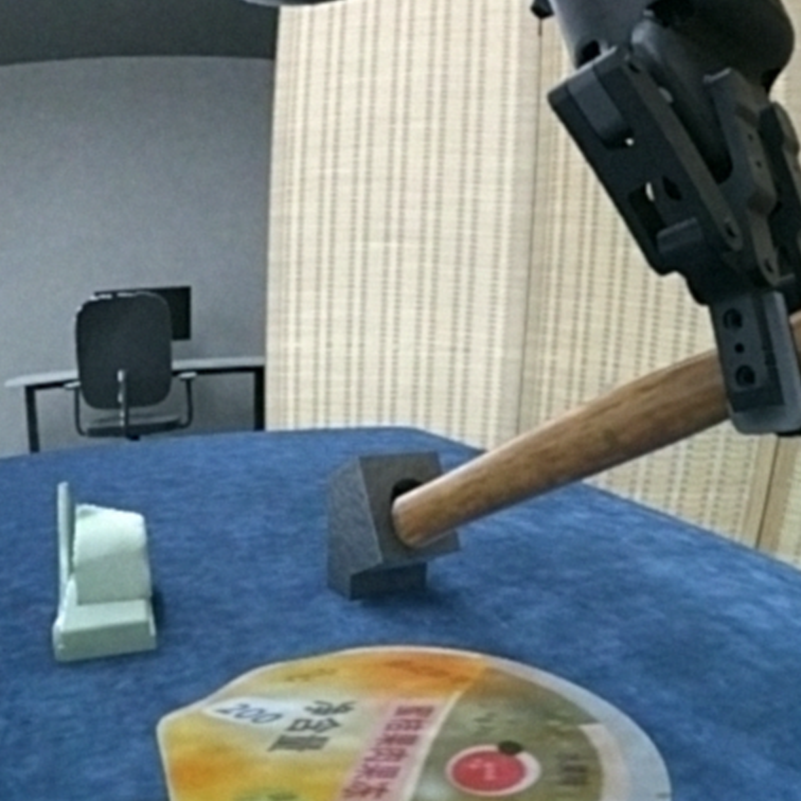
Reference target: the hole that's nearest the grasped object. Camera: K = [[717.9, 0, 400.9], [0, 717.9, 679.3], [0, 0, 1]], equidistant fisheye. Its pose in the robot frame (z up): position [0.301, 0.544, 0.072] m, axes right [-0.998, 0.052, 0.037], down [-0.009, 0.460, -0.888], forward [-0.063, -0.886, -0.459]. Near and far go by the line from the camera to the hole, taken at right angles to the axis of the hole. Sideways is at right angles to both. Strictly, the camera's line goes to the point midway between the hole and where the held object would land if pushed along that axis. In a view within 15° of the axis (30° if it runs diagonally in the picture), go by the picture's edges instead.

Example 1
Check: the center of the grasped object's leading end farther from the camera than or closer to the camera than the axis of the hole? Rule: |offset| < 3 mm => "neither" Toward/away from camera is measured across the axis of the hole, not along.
Closer
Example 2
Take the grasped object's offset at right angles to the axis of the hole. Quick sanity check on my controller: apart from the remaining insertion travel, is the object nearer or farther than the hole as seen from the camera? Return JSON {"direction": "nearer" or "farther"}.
{"direction": "nearer"}
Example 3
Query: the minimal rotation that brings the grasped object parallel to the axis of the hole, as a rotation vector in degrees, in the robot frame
[-1, 0, 0]
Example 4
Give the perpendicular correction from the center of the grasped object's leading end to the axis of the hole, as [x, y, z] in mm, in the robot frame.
[-3.7, -6.1, 6.4]
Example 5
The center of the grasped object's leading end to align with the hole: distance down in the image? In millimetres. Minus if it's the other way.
-5.4
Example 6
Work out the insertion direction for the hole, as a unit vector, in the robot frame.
[0.45, -0.76, -0.46]
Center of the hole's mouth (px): x=413, y=508
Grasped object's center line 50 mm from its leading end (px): x=468, y=493
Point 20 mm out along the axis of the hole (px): x=435, y=497
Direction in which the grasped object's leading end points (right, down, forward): [-0.51, 0.07, 0.86]
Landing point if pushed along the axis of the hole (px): x=406, y=523
